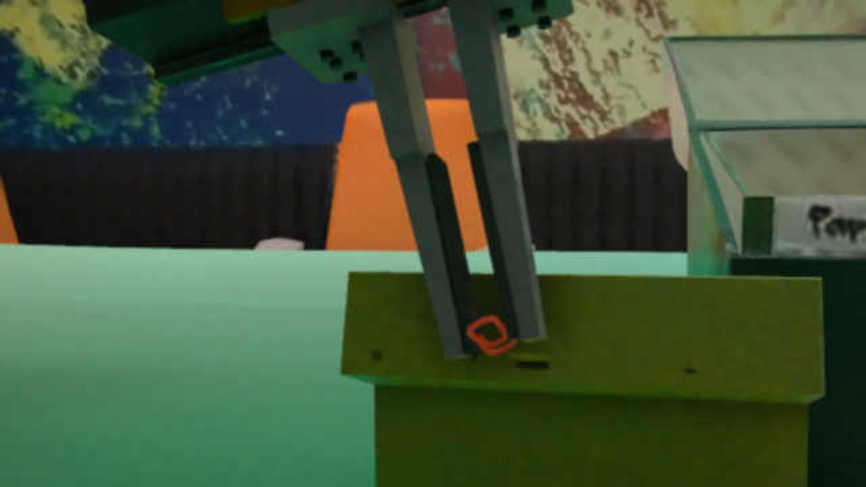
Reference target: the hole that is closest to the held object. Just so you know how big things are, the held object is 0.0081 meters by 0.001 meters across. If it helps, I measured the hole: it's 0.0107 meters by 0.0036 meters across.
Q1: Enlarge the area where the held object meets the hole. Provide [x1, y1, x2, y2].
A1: [420, 260, 580, 420]
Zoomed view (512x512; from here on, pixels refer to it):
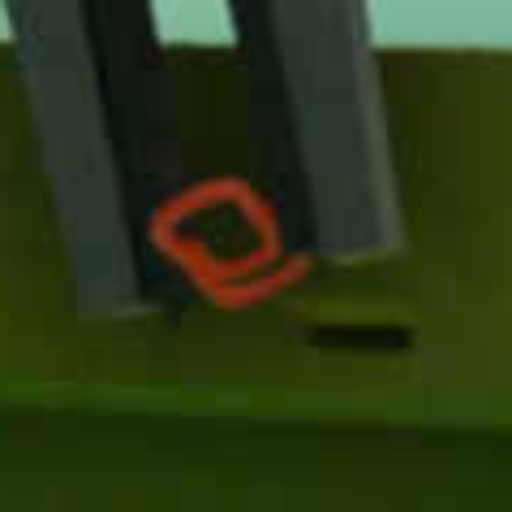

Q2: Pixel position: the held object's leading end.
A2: [271, 286]

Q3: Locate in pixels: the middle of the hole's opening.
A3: [343, 324]

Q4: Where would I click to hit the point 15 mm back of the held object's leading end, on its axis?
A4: [231, 240]

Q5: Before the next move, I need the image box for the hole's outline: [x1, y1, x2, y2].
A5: [273, 298, 414, 351]

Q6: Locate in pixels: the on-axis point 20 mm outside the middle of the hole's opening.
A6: [301, 292]

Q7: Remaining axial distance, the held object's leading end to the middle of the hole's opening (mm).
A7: Unclear when looking along the axis: about 0 to 23 mm. A look from the side would settle it.

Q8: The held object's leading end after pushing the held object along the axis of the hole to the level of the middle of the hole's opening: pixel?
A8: [284, 296]

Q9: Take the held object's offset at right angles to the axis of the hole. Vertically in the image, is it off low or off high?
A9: High

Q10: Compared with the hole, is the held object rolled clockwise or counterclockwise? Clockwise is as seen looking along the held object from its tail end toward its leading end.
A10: Counterclockwise

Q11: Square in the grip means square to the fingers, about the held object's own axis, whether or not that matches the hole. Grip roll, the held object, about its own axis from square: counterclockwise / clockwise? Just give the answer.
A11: Counterclockwise

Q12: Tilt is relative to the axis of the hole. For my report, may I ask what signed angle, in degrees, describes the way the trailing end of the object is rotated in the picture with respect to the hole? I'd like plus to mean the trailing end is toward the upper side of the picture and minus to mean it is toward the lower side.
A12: +5.2°

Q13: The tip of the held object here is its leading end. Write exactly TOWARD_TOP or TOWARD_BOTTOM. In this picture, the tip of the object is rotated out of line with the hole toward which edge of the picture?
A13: TOWARD_BOTTOM
